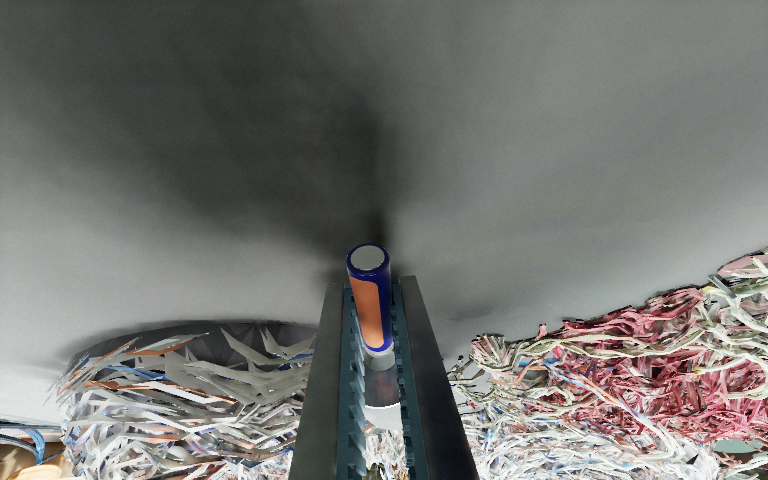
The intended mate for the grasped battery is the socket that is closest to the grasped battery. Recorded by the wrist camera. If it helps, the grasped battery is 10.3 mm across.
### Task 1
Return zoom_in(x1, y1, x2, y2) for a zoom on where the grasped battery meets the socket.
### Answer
zoom_in(310, 270, 460, 420)
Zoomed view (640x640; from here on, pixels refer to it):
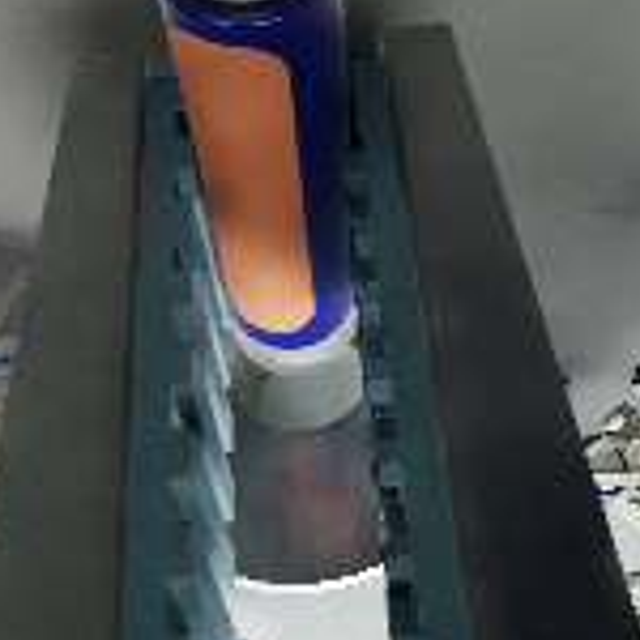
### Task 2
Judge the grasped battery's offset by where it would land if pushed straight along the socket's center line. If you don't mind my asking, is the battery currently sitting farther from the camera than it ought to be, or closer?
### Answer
farther
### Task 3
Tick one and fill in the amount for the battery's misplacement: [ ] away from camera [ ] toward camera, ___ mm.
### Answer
Away from camera, 1.6 mm
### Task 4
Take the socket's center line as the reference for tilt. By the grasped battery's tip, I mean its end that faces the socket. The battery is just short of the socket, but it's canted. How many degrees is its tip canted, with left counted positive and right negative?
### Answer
+5°
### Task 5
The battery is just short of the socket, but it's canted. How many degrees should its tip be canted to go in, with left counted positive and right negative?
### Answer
-5°
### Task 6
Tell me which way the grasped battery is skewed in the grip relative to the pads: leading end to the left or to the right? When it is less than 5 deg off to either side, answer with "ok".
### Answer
ok
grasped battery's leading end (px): (296, 319)
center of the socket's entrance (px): (300, 340)
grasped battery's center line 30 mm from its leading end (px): (266, 102)
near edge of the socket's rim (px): (329, 423)
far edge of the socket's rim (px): (274, 266)
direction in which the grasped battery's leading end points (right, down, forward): [0.05, 0.74, 0.67]
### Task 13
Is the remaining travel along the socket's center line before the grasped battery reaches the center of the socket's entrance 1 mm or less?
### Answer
yes
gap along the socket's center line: 0.5 mm
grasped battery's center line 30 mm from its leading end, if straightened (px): (228, 125)
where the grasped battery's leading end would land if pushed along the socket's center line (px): (296, 322)
